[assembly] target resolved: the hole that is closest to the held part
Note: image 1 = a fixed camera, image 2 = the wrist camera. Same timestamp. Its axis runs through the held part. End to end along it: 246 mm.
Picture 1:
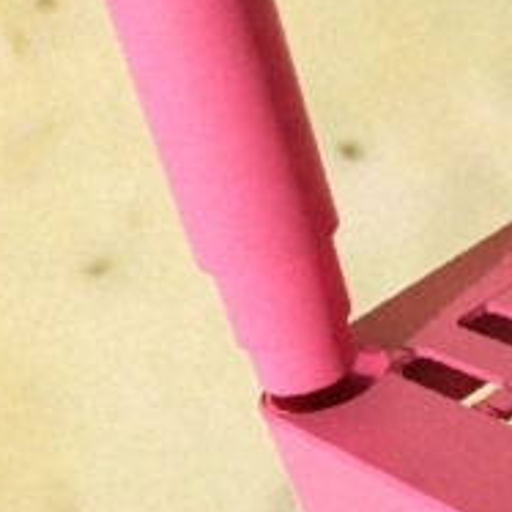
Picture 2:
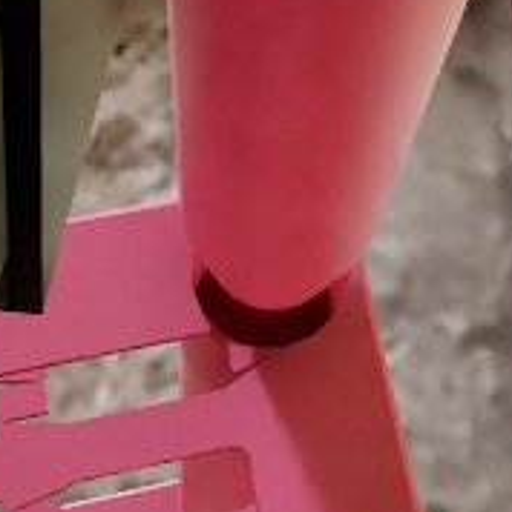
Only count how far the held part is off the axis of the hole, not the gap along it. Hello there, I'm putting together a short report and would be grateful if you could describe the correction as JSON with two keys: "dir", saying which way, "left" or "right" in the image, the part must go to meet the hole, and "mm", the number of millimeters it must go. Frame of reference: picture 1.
{"dir": "right", "mm": 3}

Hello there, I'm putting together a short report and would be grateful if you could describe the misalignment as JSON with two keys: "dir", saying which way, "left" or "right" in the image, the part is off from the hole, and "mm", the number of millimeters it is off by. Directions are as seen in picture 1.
{"dir": "left", "mm": 3}

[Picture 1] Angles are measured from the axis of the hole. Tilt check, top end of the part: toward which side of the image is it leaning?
Right
